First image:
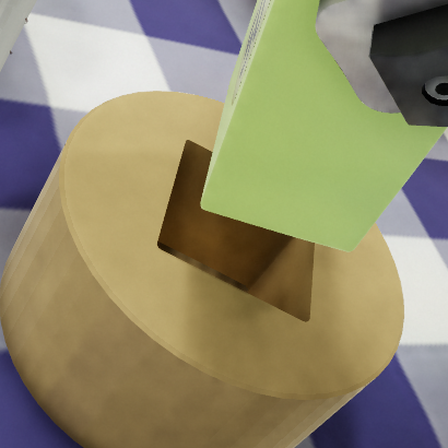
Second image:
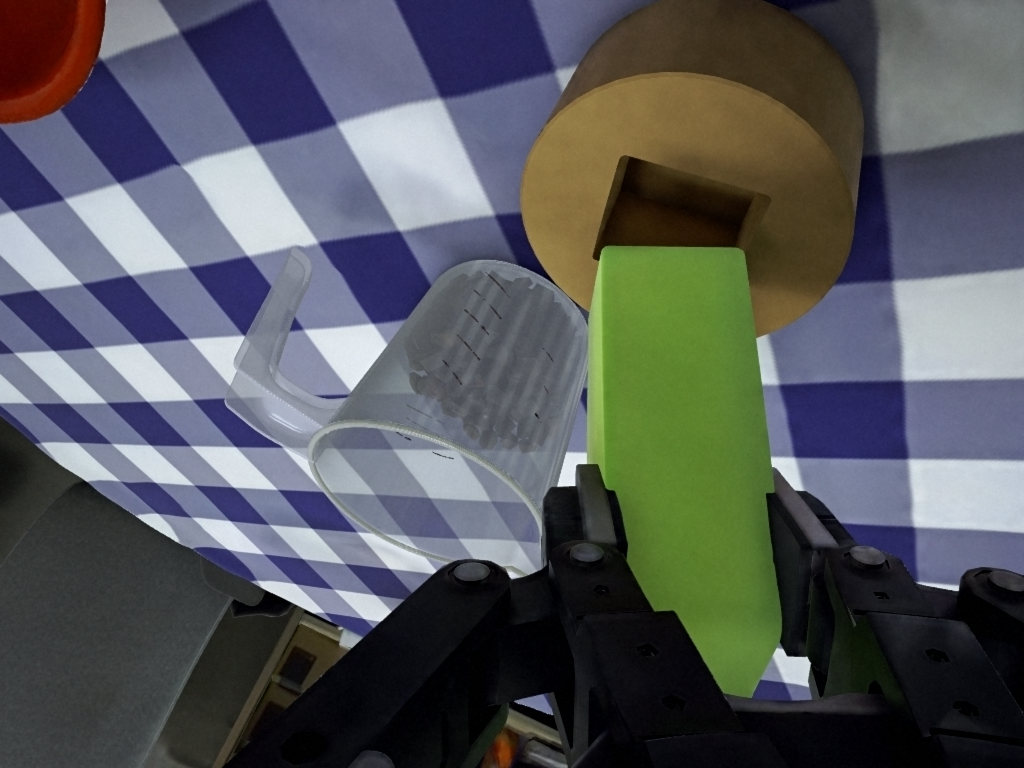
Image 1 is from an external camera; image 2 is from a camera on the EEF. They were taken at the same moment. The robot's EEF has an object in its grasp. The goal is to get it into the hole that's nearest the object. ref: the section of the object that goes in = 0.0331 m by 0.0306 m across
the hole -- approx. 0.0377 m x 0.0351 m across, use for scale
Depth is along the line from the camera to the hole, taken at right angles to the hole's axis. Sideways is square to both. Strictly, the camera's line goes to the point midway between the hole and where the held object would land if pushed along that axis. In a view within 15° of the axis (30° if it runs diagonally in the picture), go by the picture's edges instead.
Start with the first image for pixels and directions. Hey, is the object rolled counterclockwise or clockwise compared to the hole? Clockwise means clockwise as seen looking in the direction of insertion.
Counterclockwise
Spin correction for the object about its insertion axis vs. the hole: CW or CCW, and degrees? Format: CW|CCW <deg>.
CW 3
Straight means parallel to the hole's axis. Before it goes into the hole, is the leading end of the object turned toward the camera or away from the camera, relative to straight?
away
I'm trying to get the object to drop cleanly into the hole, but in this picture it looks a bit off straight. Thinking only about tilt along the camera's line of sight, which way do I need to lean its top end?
Away from the camera
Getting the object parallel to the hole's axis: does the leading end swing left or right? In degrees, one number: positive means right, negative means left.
-6
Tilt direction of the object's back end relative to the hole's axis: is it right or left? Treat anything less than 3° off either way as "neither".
Left
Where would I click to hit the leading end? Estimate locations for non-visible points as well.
(286, 170)
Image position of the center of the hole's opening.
(244, 226)
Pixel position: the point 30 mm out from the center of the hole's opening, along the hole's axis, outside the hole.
(321, 127)
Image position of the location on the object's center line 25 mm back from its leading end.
(325, 94)
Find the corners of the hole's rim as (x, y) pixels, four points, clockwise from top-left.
(186, 138), (318, 206), (309, 323), (155, 249)
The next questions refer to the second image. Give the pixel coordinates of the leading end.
(661, 277)
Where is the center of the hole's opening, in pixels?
(675, 230)
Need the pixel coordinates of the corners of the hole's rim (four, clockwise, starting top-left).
(618, 151), (772, 196), (725, 300), (591, 258)
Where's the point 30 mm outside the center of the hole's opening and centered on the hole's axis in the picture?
(648, 310)
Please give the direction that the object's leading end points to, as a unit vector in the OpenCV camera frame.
[0.02, -0.91, 0.42]
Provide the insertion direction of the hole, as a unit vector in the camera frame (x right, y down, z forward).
[0.33, -0.73, 0.60]
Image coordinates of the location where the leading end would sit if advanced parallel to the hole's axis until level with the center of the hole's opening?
(675, 232)
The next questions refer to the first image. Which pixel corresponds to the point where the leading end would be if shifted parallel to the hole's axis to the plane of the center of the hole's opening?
(242, 226)
